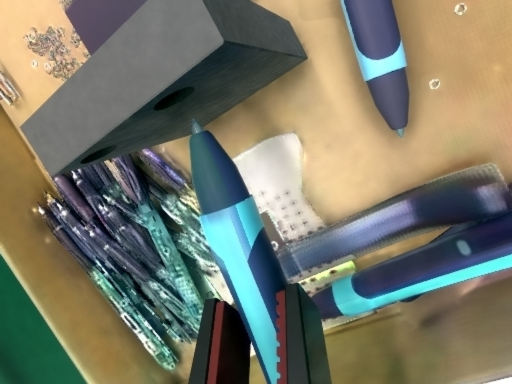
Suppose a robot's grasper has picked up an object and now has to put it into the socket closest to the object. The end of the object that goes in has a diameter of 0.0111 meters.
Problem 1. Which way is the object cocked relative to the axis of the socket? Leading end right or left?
Right
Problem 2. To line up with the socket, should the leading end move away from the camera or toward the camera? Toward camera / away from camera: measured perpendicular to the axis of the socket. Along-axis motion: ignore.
Toward
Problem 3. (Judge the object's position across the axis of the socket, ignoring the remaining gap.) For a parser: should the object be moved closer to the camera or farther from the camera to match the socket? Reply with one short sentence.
It should be moved closer to the camera.
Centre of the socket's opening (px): (174, 98)
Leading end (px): (193, 119)
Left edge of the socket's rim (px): (153, 109)
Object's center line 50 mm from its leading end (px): (242, 254)
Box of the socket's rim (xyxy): [153, 86, 194, 110]
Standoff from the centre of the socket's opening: 7.3 mm
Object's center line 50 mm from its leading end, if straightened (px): (264, 244)
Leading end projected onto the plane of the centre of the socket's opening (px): (182, 100)
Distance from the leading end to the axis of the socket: 7.2 mm
